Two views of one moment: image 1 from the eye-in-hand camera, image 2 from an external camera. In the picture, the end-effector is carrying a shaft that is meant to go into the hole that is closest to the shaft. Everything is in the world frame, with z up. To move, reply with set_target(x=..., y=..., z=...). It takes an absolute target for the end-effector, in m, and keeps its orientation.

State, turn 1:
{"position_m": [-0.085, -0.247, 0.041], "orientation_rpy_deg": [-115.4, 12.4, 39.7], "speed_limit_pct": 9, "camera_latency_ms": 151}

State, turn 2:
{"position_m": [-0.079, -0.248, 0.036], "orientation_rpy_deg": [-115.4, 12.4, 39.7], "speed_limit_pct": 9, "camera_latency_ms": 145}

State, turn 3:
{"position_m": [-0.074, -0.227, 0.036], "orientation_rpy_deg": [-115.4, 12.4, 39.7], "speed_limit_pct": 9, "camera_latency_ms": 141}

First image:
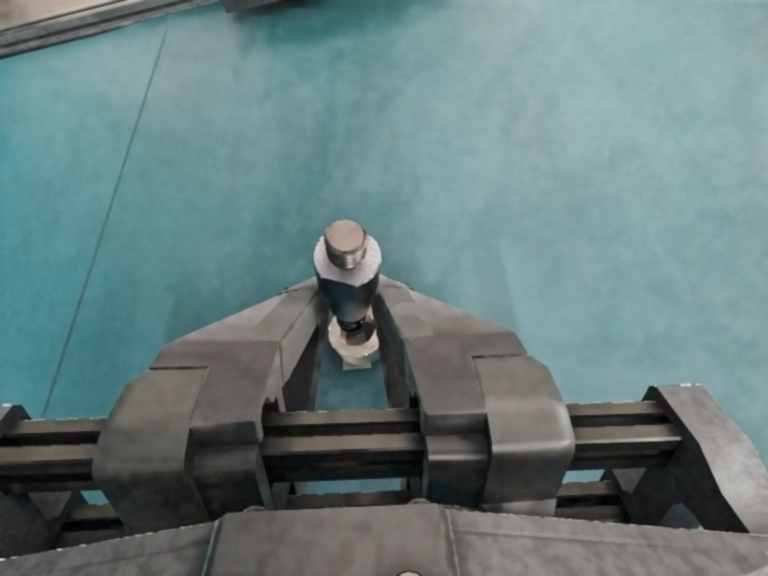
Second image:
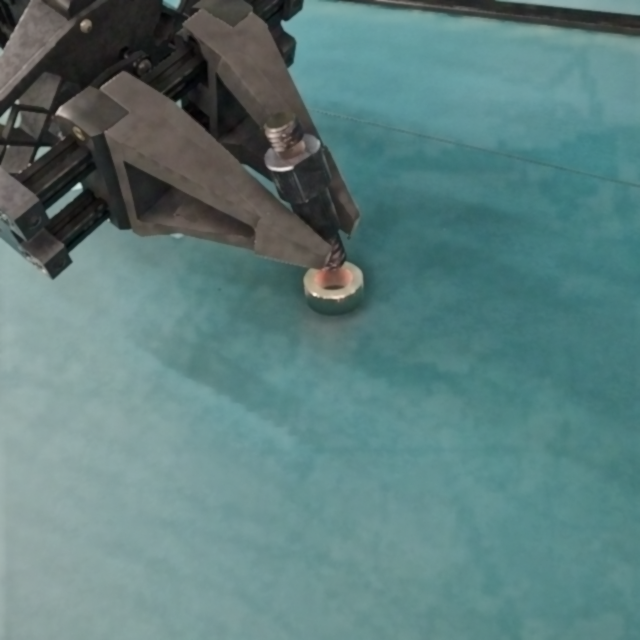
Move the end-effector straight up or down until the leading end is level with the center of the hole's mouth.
set_target(x=-0.074, y=-0.227, z=0.028)

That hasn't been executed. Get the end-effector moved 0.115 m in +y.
set_target(x=-0.074, y=-0.112, z=0.036)
